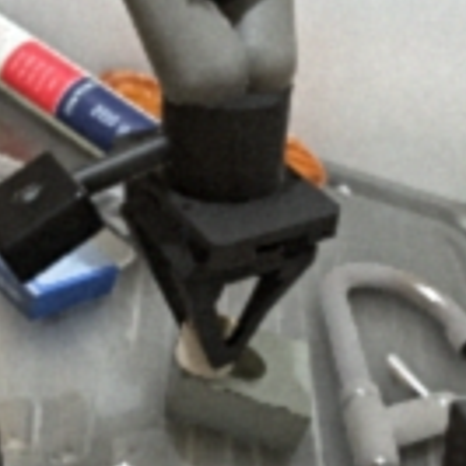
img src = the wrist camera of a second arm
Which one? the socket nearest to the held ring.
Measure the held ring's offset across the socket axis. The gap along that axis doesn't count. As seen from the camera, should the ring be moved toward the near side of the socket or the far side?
far
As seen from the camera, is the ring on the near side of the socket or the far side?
near
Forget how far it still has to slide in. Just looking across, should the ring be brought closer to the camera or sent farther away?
farther away
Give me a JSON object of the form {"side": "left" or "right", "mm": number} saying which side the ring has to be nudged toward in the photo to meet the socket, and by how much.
{"side": "right", "mm": 16.0}
